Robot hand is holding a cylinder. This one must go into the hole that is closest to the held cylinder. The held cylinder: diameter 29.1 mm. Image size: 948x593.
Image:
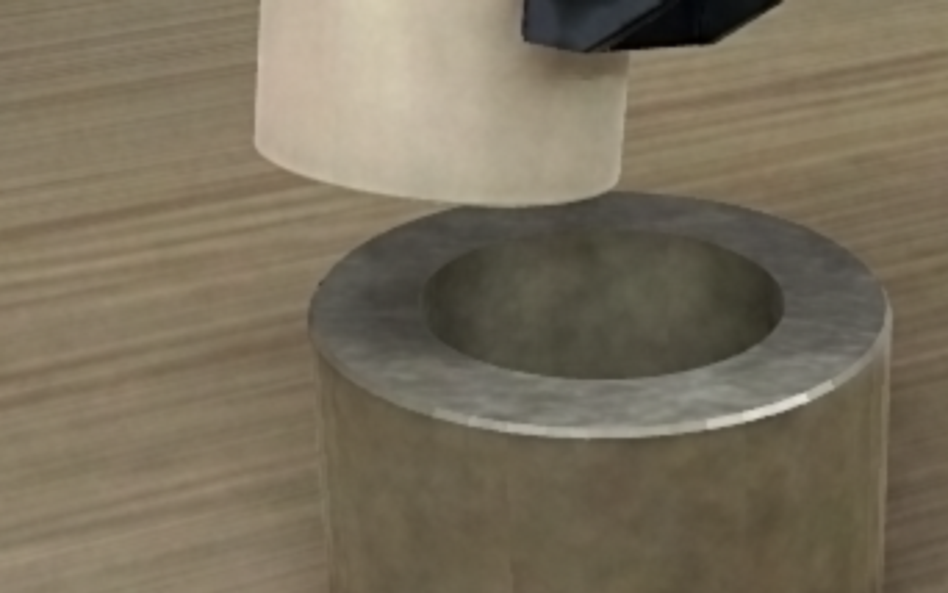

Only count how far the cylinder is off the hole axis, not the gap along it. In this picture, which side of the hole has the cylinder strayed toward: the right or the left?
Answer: It has strayed toward the left.
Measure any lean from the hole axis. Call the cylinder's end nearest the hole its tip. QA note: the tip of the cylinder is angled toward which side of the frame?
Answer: Left
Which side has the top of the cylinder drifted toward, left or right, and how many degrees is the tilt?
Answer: Right, 6°
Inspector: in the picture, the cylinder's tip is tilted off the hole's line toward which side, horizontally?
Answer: Left
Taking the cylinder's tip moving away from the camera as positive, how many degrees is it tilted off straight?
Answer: -9°
